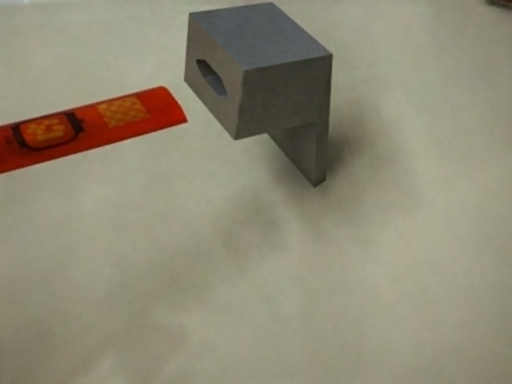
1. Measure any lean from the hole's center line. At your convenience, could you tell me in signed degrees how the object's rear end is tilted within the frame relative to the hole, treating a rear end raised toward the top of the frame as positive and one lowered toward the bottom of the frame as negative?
-3°
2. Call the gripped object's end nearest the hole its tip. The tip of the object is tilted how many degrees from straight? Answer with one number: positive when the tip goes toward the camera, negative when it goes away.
+3°
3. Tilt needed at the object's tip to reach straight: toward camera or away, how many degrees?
Away, 3°
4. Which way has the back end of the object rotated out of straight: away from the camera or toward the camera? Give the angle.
Away from the camera, 3°
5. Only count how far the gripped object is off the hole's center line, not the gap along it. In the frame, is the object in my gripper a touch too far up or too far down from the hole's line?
down
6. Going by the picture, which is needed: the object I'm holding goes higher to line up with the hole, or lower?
higher
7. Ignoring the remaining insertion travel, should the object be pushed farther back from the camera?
No.
